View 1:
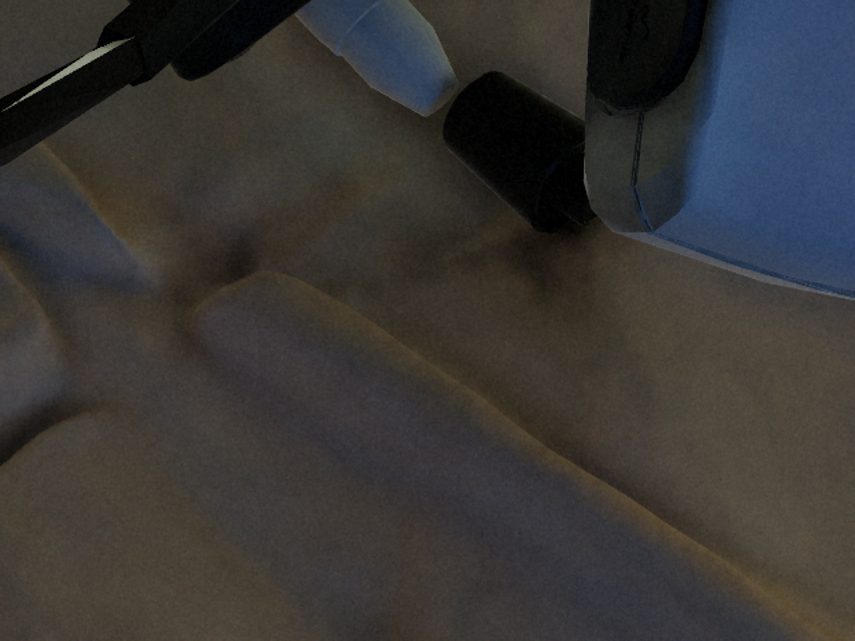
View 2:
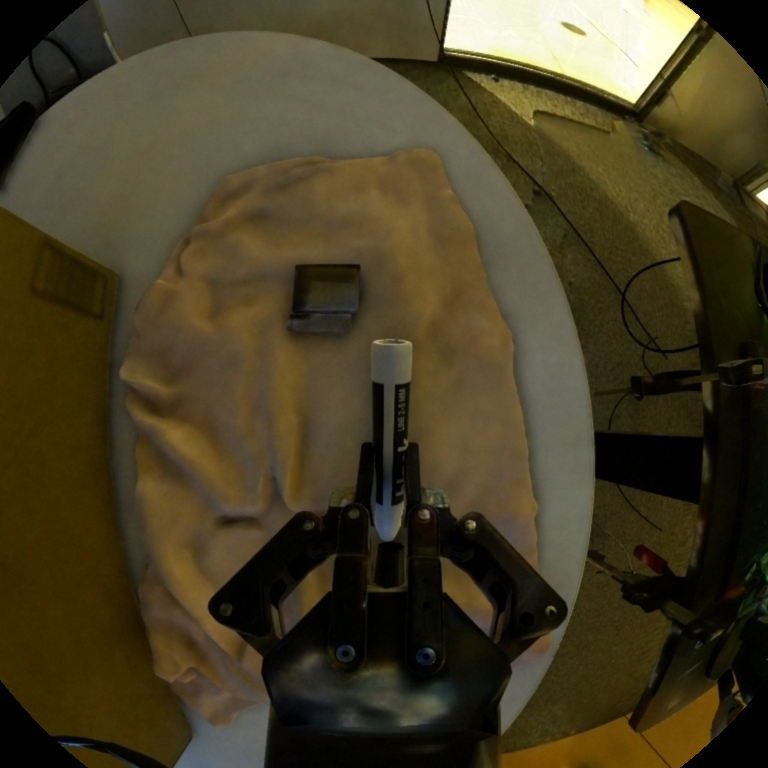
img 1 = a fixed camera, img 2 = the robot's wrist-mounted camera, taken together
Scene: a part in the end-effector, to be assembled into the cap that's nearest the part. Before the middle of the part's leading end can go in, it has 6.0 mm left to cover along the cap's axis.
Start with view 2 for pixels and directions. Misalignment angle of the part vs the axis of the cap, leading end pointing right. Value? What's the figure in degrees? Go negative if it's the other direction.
1
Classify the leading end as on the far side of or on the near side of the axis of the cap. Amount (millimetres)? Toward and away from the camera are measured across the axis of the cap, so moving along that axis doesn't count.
0.2 mm to the far side
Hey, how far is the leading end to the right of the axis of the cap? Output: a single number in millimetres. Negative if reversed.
-2.3
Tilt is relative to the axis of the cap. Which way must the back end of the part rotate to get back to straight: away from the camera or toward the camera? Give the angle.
Away from the camera, 22°
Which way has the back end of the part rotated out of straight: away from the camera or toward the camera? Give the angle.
Toward the camera, 22°
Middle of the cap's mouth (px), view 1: [476, 110]
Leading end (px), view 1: [441, 100]
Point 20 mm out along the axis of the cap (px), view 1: [395, 49]
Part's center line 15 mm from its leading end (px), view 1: [382, 35]
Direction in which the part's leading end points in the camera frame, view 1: [0.67, 0.73, -0.13]
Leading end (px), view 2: [387, 536]
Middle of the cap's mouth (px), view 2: [391, 546]
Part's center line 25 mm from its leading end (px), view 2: [388, 502]
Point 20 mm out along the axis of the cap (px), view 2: [392, 513]
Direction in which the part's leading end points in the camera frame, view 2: [-0.01, 0.96, 0.27]
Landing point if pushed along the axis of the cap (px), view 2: [387, 546]
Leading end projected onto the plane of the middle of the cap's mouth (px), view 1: [466, 119]
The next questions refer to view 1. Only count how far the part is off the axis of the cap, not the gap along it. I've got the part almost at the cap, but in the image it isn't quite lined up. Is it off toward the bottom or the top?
bottom
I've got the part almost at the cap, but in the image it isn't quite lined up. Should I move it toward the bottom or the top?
top
